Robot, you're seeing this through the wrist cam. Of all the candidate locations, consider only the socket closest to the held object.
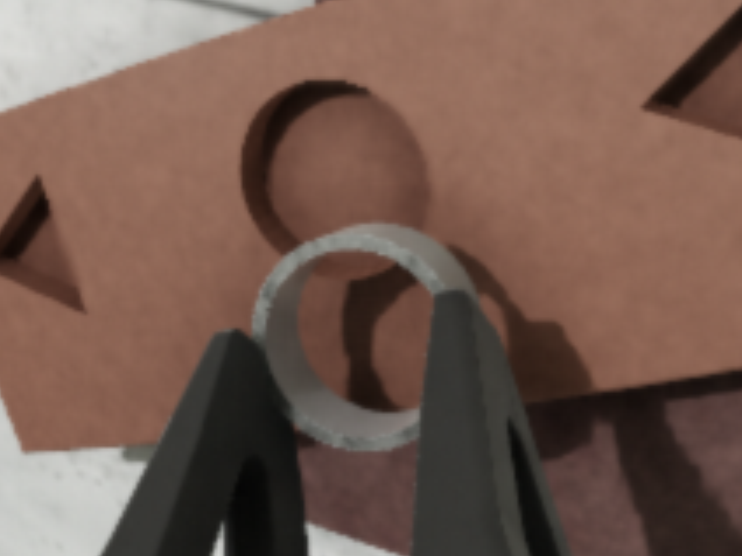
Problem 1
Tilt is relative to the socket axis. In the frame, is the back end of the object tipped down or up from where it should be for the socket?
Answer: up
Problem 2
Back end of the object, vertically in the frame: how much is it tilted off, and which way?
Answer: 9.9°, up
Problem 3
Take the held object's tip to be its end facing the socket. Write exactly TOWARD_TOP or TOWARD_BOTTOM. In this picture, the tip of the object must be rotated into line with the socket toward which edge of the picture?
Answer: TOWARD_TOP
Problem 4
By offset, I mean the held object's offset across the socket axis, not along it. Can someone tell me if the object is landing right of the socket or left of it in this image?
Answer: It's landing right of it.
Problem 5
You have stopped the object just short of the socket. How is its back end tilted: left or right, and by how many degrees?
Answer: Right, 3.4°
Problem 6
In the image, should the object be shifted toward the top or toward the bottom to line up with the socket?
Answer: Toward the top
